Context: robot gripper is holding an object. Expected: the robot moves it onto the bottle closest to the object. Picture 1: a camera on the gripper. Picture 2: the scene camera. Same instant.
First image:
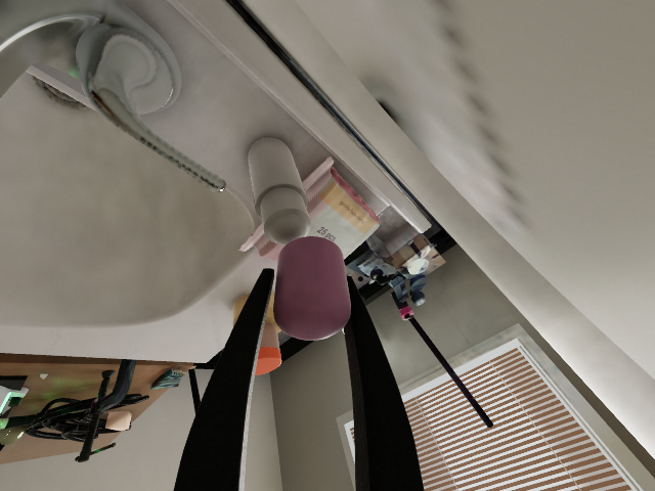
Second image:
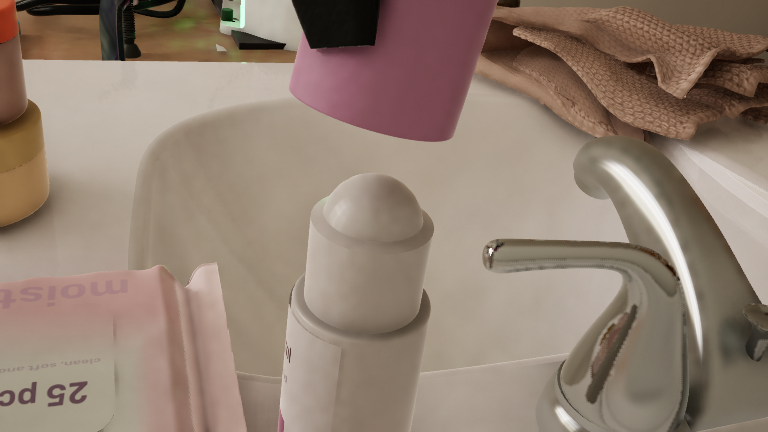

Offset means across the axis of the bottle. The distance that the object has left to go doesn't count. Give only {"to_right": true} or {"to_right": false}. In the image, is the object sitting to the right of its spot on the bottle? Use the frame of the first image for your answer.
{"to_right": true}
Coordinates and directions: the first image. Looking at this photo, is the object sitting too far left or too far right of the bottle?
It's sitting too far right.
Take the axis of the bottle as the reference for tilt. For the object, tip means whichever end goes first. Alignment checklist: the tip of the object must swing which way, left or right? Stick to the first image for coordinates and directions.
left
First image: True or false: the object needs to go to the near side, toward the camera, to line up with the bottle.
True
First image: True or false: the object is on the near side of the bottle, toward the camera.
False
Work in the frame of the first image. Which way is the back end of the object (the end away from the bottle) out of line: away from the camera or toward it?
Toward it
